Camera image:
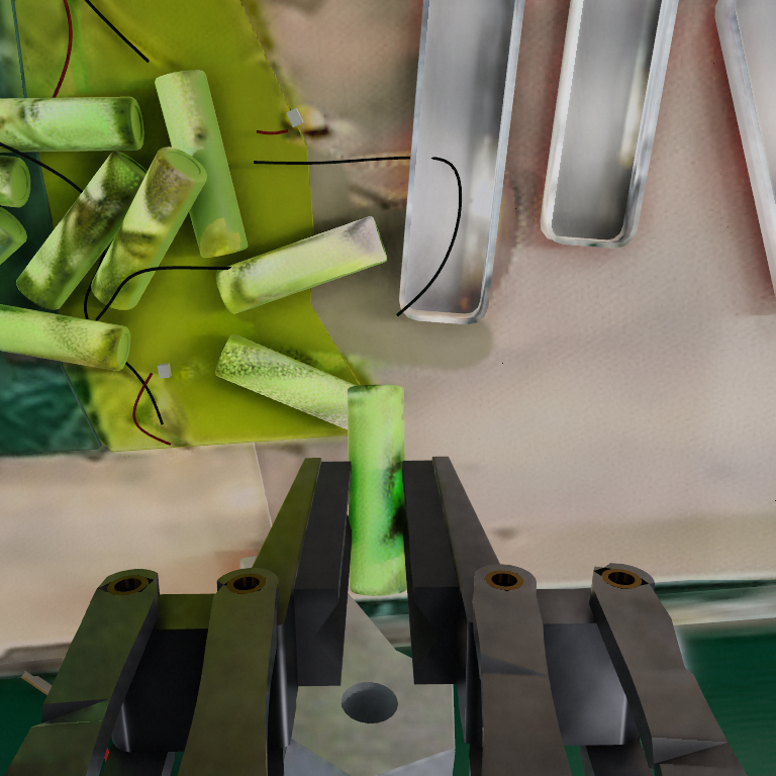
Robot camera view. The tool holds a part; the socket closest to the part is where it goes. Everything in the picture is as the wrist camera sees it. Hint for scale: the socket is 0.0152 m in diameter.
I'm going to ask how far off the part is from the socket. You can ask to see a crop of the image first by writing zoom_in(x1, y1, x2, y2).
zoom_in(180, 366, 590, 776)
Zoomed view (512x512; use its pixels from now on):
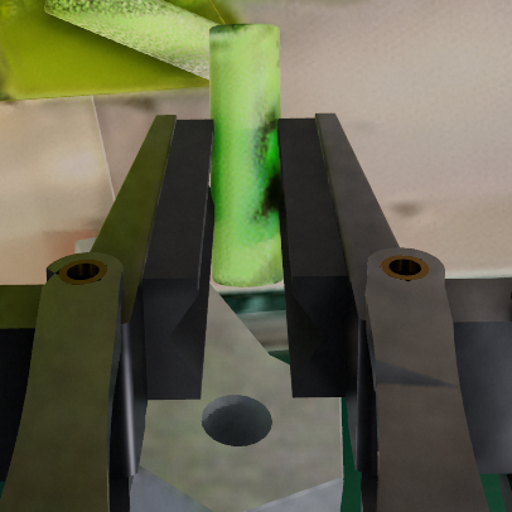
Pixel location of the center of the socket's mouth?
(236, 419)
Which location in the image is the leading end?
(248, 280)
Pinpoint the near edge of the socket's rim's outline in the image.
(234, 446)
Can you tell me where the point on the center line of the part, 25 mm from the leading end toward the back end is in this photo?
(246, 156)
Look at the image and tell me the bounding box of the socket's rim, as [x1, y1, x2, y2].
[201, 394, 271, 446]
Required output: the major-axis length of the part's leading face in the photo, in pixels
73
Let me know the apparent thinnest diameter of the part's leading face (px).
14
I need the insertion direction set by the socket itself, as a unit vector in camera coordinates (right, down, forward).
[-0.07, 0.95, 0.30]
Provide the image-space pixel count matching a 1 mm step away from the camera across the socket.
3.4
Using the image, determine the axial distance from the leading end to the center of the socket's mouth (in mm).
34.4
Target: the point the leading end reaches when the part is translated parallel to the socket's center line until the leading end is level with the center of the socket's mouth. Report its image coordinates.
(237, 418)
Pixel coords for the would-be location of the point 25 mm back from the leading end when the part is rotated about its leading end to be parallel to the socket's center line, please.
(256, 169)
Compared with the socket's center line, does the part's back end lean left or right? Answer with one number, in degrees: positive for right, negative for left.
-5.2
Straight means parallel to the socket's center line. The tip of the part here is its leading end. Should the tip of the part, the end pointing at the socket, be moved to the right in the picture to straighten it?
No
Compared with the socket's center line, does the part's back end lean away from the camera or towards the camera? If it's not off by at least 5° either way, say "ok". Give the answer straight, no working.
away
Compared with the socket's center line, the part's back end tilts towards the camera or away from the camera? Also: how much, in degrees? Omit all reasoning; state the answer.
22.5° away
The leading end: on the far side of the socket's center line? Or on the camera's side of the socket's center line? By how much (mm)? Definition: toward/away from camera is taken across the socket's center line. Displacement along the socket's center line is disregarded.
0.2 mm to the far side
